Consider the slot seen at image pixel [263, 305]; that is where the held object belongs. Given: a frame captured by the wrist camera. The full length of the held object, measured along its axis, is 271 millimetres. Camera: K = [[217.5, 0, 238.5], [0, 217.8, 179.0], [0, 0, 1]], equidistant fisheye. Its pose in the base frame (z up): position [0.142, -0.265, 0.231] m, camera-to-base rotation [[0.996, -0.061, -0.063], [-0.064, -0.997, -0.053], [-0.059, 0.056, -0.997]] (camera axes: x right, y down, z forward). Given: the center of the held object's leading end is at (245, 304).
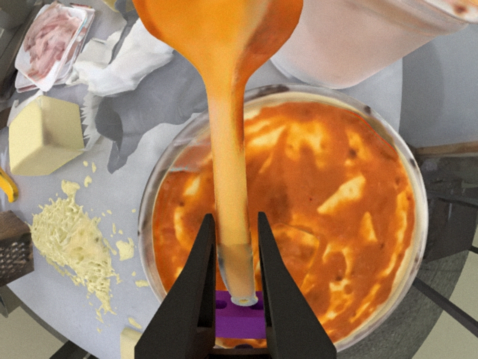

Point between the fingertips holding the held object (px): (235, 217)
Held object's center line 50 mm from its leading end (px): (240, 275)
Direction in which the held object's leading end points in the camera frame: [0.09, 0.84, 0.54]
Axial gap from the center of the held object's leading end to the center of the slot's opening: 2.8 mm
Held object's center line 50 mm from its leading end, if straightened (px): (240, 266)
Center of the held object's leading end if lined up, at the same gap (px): (263, 303)
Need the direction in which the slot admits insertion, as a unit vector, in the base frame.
[0.00, -0.93, -0.36]
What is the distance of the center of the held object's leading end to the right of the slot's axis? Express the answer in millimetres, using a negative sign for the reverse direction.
-15.9
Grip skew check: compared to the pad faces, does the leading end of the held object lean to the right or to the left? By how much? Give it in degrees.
Right, 2°
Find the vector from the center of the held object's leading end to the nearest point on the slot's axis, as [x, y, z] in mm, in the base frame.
[15.9, 0.1, -0.3]
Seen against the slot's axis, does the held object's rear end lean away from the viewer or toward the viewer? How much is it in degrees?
Toward, 9°
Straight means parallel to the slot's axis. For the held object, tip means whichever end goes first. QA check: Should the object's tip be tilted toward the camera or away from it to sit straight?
The tip should be tilted 9° toward the camera.
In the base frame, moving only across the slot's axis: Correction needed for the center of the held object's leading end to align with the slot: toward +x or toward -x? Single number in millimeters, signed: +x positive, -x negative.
15.9
